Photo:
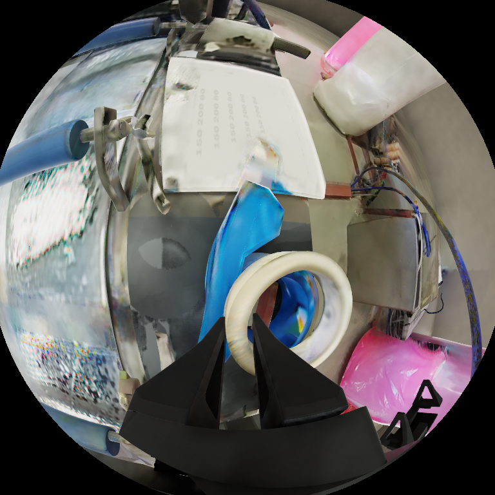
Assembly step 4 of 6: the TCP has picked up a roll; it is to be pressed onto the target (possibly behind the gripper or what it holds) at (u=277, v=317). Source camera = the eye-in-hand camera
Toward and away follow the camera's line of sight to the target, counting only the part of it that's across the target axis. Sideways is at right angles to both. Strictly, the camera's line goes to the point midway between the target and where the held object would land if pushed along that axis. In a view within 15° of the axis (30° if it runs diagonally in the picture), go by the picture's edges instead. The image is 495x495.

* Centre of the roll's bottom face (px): (286, 312)
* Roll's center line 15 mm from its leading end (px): (296, 318)
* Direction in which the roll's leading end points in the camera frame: [-0.26, 0.01, 0.96]
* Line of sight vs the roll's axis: 34°
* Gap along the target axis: 16.4 mm
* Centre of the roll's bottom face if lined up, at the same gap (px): (286, 322)
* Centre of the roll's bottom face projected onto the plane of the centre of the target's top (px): (277, 307)

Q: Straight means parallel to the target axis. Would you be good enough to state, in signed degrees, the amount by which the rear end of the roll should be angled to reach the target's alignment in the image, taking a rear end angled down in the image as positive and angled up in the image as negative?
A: -4°

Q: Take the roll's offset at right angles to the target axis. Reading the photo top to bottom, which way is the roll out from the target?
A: Toward the top

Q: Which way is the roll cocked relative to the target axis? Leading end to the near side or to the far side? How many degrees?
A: 0°

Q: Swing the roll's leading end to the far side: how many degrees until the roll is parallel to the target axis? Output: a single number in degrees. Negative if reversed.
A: 0

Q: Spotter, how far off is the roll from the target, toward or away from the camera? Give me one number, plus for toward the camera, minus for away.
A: +5.6 mm

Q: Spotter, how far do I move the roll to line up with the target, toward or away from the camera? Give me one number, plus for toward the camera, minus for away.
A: -5.6 mm
